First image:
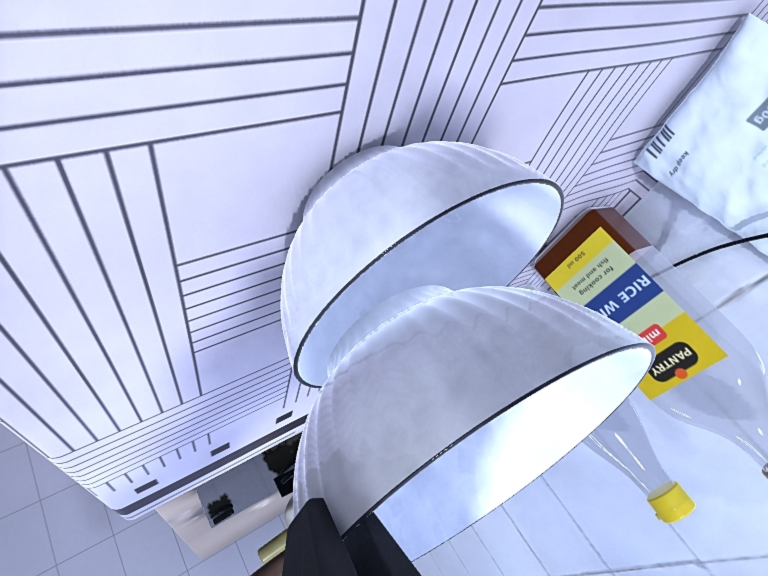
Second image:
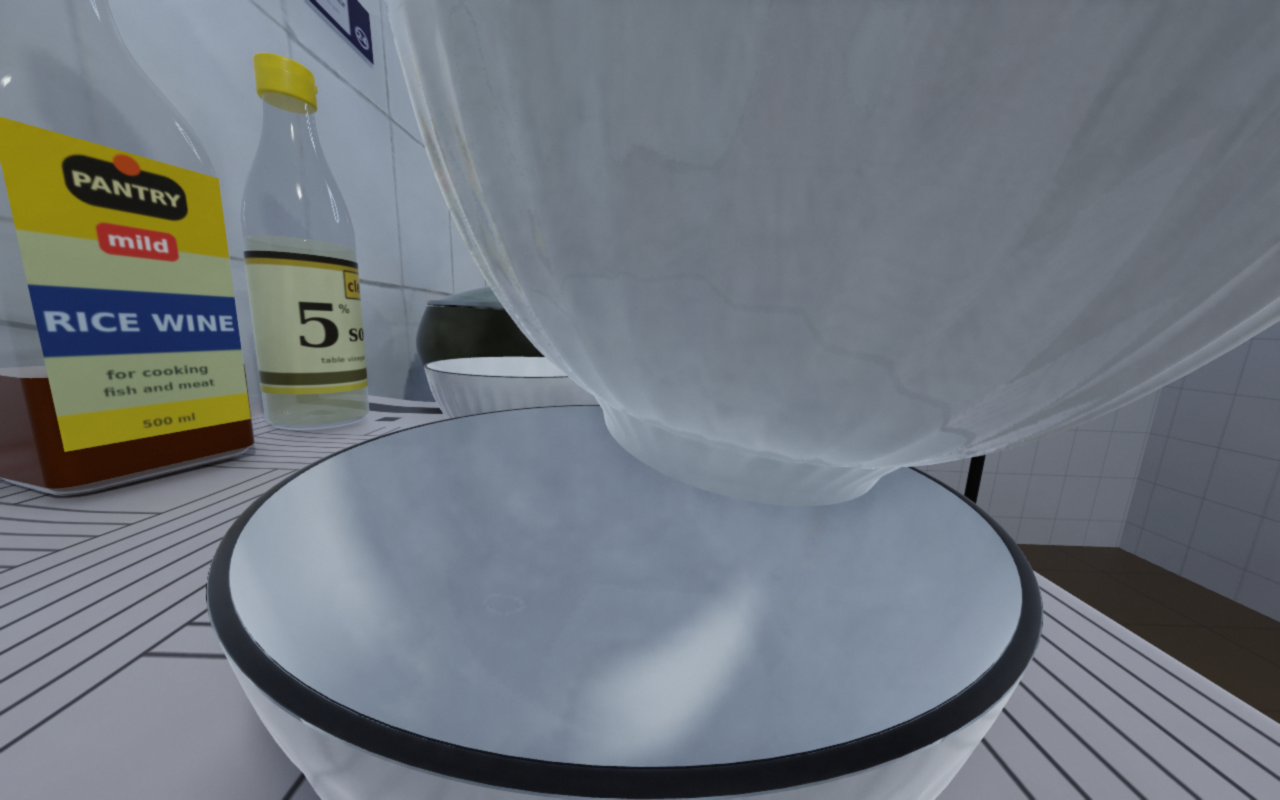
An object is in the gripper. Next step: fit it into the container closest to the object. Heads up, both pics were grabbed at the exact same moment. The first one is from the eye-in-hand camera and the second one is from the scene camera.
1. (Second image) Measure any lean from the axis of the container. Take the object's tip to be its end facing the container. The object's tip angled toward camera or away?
away
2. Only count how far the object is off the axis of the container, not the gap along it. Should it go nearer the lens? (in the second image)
Yes
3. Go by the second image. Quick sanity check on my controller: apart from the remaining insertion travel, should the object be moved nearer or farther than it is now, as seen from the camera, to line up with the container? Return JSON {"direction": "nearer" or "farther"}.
{"direction": "nearer"}
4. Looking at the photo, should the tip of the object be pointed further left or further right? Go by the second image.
It should be pointed further right.
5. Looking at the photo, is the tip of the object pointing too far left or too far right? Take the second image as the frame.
It's pointing too far left.
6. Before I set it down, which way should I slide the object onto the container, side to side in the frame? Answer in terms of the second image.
Left
